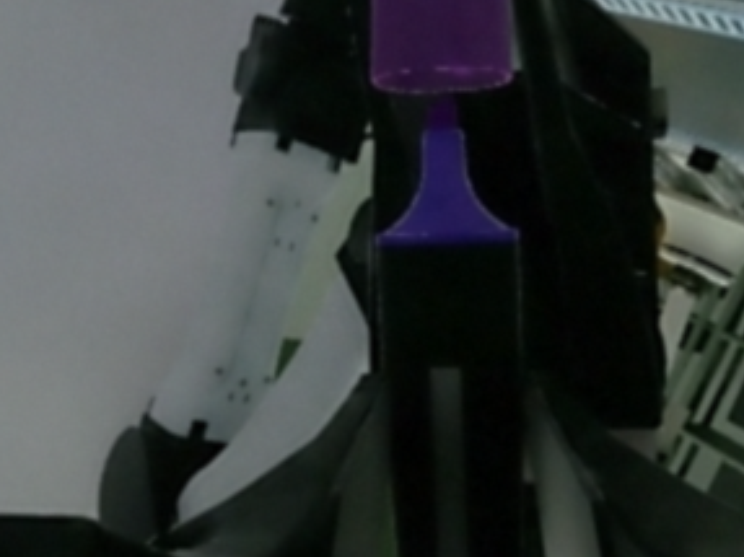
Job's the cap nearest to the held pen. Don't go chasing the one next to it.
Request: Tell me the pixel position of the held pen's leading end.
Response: (442,97)
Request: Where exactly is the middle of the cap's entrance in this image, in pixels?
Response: (441,80)
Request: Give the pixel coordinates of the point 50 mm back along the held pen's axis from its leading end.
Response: (451,355)
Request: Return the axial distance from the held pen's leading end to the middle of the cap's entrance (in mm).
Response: 3.3 mm
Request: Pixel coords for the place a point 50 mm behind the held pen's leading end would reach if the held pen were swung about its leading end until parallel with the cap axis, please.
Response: (447,359)
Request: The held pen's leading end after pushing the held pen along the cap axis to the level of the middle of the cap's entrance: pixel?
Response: (441,80)
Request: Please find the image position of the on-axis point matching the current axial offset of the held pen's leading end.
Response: (442,97)
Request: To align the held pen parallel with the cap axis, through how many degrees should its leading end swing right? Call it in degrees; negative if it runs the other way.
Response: +1.0
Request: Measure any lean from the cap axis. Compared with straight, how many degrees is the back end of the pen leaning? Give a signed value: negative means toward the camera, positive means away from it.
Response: +5.9°
